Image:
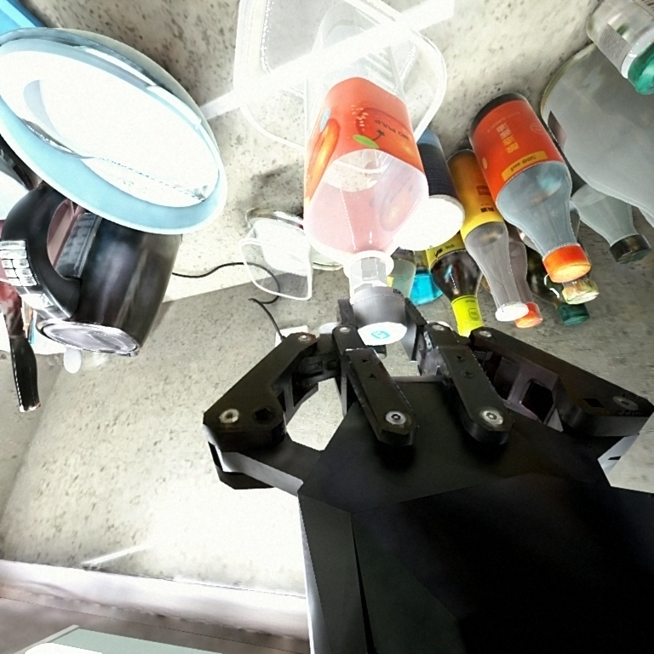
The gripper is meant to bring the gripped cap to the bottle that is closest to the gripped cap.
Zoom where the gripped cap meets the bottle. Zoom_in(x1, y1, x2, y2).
zoom_in(310, 190, 460, 340)
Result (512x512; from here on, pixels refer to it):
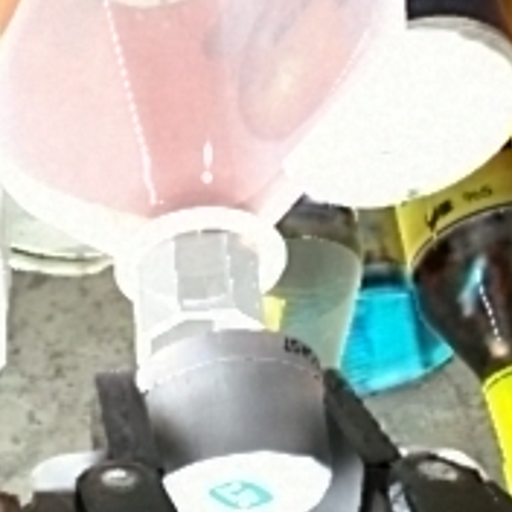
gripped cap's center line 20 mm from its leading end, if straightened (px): (237,484)
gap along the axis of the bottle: 15 mm
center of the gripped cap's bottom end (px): (225,378)
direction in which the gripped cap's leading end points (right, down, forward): [-0.04, -0.90, 0.43]
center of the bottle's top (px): (202,348)
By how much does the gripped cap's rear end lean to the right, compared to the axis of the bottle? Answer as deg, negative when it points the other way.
0.9
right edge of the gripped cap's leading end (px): (320,365)
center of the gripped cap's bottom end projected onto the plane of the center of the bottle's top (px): (217,305)
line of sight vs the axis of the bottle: 58.0 degrees
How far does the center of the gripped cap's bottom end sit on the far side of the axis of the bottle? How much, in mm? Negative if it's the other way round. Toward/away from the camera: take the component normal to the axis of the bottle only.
-14
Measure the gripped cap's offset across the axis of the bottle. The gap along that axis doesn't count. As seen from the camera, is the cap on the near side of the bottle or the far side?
near
